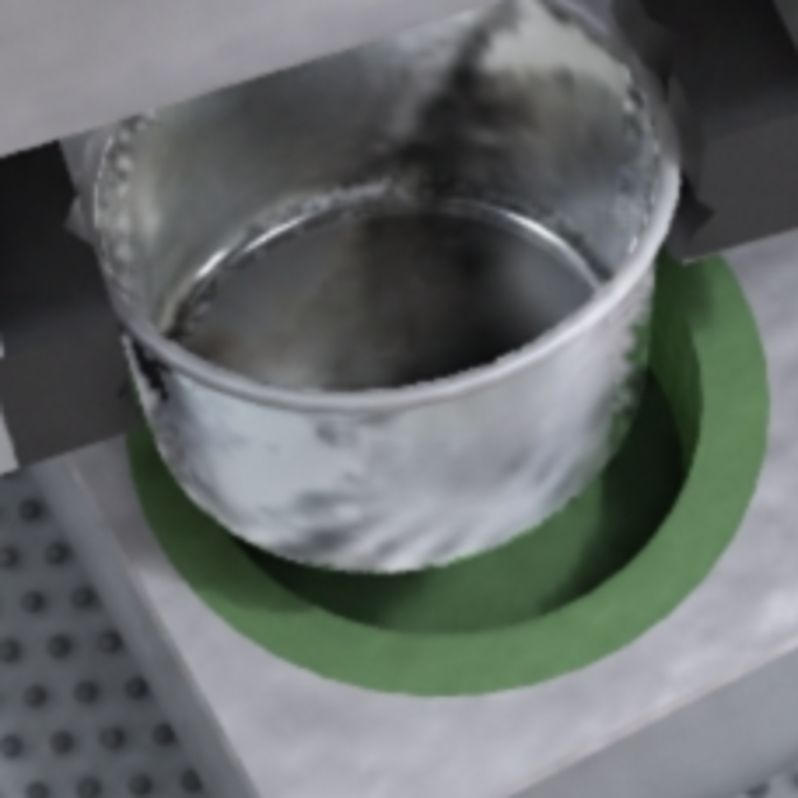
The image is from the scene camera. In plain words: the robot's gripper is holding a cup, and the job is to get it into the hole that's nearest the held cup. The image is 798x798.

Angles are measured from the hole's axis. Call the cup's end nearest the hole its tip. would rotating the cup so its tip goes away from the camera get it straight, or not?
yes
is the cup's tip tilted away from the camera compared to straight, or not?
no
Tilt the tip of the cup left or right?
Left
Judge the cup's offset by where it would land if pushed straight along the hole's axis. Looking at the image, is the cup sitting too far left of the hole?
Yes
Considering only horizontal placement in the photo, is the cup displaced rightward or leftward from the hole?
It's displaced leftward.
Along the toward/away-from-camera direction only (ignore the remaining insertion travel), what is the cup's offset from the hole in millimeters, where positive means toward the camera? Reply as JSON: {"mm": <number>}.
{"mm": 1.1}
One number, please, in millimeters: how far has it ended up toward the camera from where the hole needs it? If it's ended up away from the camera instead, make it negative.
+1.1 mm
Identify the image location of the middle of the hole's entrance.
(440, 397)
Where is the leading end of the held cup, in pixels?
(393, 378)
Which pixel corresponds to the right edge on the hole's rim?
(702, 392)
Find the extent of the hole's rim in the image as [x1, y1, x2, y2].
[189, 177, 701, 633]
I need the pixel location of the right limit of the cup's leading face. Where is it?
(644, 362)
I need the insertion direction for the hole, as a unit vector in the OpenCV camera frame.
[0.14, 0.33, 0.93]
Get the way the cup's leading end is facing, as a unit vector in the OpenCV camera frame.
[0.18, 0.50, 0.84]
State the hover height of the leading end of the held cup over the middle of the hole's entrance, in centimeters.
0.58
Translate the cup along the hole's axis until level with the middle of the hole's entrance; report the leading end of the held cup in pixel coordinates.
(393, 411)
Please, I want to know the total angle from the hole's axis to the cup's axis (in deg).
12
